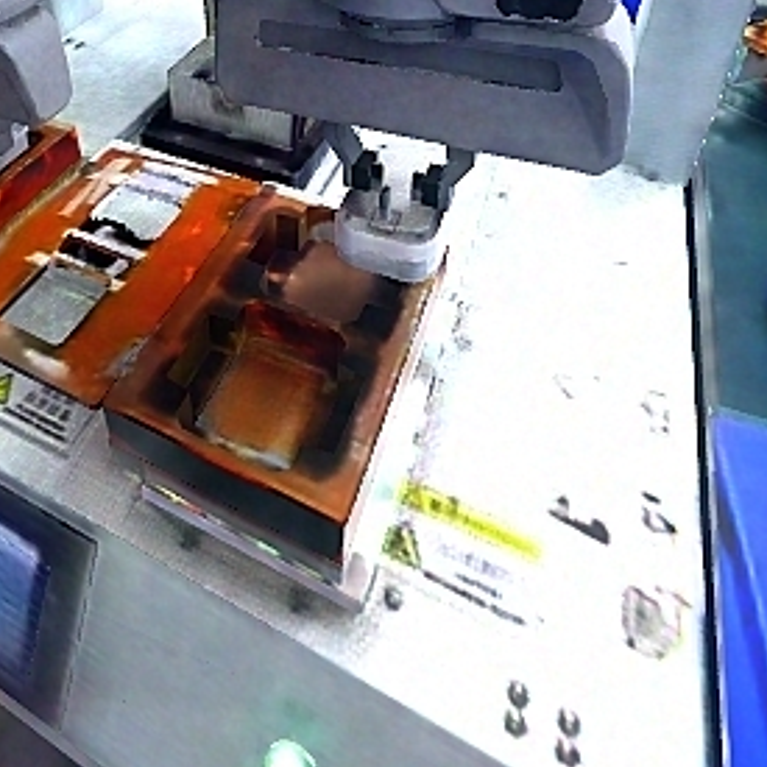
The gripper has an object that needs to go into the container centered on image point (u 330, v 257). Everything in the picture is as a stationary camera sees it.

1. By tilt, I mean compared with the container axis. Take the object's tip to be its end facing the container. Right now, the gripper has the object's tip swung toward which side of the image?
Right

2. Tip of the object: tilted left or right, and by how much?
Right by 4°

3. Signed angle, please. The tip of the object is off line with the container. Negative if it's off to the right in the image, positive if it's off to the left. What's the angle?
-4°

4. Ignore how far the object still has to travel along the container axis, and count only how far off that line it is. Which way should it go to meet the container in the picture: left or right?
Left
